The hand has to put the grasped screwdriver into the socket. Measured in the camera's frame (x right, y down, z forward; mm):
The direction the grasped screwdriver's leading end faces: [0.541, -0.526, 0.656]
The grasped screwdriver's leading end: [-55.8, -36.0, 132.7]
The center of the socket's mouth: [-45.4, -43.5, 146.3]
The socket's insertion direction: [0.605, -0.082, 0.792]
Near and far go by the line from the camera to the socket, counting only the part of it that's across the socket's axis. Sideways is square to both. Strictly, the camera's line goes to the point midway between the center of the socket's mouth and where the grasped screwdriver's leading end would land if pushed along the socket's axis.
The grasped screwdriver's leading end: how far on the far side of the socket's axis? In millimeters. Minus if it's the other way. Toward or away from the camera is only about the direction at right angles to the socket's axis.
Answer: -1.6

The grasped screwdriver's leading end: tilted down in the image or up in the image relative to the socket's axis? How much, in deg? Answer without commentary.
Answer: up, 26.5°

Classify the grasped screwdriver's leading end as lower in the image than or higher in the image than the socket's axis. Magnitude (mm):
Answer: lower, 5.9 mm
